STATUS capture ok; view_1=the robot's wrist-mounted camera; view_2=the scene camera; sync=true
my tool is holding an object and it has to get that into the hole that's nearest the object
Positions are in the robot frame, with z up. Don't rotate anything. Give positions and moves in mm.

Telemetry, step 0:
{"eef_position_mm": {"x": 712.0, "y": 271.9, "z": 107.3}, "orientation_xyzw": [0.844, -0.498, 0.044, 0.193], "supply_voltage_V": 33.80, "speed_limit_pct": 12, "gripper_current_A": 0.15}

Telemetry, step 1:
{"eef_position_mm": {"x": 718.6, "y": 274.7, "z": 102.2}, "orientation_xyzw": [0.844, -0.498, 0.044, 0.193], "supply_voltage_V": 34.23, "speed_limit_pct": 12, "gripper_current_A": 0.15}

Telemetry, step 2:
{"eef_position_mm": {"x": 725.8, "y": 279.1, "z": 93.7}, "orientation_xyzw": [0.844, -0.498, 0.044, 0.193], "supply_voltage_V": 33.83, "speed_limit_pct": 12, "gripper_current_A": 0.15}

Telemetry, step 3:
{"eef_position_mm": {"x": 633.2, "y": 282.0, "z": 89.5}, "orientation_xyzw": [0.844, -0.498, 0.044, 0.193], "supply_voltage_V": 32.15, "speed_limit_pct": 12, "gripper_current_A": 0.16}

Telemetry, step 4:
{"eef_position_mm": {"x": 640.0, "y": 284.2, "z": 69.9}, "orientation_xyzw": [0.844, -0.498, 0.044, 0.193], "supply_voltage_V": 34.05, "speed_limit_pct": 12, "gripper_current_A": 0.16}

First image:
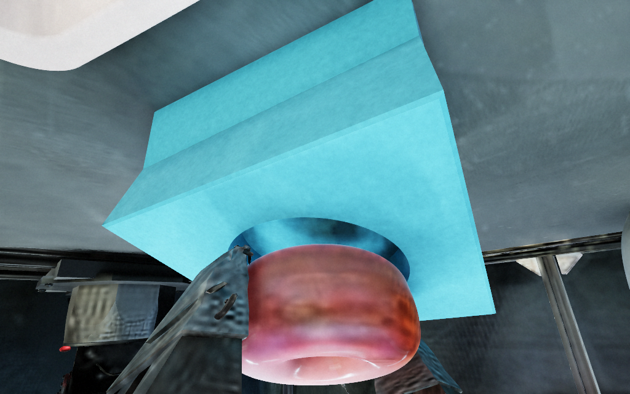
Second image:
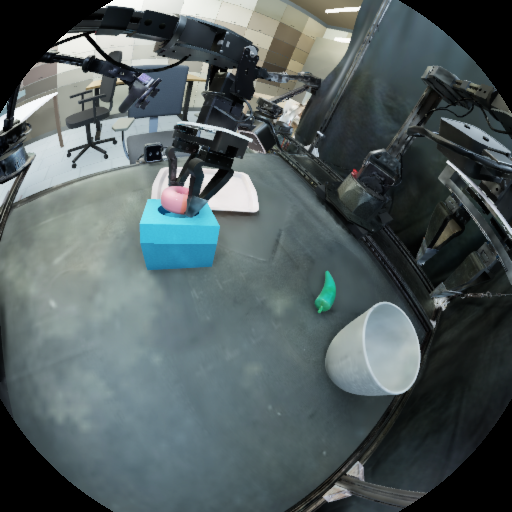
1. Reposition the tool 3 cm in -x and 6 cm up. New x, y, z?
{"x": 610.0, "y": 284.2, "z": 129.9}
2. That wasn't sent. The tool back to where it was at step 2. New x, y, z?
{"x": 725.8, "y": 279.1, "z": 93.7}
